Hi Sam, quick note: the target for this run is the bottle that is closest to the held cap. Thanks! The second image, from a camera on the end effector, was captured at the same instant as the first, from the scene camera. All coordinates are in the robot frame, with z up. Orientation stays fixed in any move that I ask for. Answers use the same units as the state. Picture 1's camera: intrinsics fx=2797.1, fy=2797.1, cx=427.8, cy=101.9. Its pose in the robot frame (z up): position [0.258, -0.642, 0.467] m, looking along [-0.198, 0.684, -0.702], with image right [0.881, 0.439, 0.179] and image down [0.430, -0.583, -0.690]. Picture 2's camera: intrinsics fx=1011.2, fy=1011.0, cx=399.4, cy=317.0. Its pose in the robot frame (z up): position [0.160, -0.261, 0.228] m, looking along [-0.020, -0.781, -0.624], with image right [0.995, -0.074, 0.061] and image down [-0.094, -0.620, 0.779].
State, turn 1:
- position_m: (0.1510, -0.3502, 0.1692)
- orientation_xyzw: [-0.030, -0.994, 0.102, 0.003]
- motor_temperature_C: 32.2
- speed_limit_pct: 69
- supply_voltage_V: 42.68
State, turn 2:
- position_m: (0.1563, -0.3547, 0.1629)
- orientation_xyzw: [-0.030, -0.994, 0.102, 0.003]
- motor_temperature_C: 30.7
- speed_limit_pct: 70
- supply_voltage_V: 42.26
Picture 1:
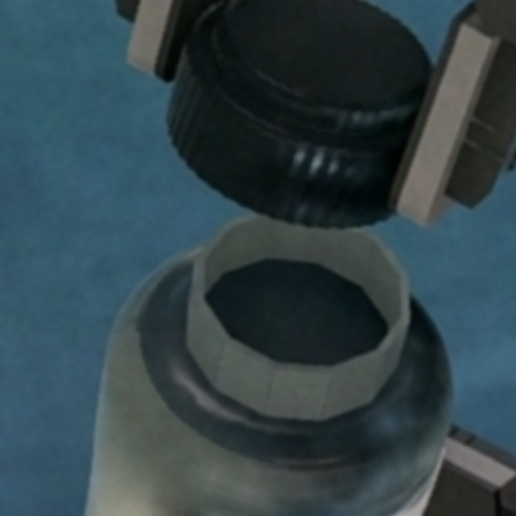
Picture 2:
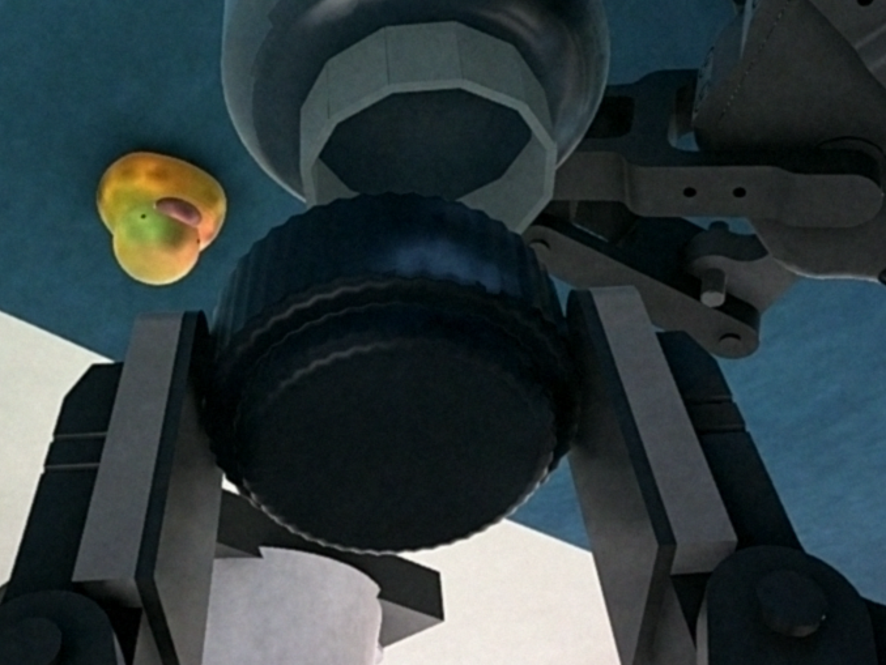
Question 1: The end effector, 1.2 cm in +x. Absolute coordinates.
(0.1683, -0.3547, 0.1629)
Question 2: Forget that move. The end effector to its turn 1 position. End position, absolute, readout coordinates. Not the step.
(0.1510, -0.3502, 0.1692)
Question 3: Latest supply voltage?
42.26 V
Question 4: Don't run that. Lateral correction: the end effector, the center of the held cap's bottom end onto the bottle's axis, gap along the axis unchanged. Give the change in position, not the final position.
(0.0070, -0.0019, 0.0000)
